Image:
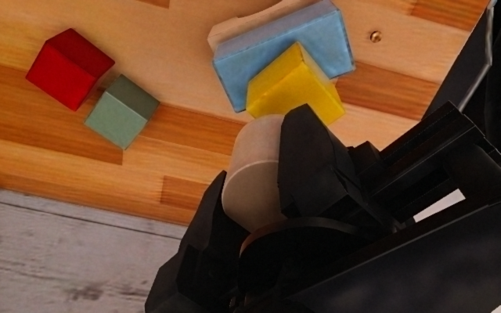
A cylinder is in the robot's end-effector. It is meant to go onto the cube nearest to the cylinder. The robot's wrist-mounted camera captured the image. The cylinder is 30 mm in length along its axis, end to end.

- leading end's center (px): (275, 150)
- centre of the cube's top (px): (295, 111)
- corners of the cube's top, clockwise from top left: (244, 109), (303, 61), (347, 114), (289, 154)
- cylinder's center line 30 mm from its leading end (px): (273, 203)
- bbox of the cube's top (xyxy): [244, 61, 347, 154]
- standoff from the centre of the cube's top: 21.4 mm
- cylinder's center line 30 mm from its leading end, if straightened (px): (277, 206)
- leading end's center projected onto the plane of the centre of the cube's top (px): (273, 122)
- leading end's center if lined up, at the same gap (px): (300, 139)
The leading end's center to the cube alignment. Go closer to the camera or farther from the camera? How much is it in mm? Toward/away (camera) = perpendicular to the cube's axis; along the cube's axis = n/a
closer, 3.6 mm
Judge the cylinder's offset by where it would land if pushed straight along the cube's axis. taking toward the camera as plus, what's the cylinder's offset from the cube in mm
-3.6 mm
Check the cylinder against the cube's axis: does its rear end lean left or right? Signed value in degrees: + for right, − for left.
-2.0
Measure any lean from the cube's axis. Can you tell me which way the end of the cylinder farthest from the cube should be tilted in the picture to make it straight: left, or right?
Right
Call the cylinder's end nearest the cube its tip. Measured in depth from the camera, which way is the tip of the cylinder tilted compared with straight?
Away from the camera
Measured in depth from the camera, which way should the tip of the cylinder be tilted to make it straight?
Toward the camera
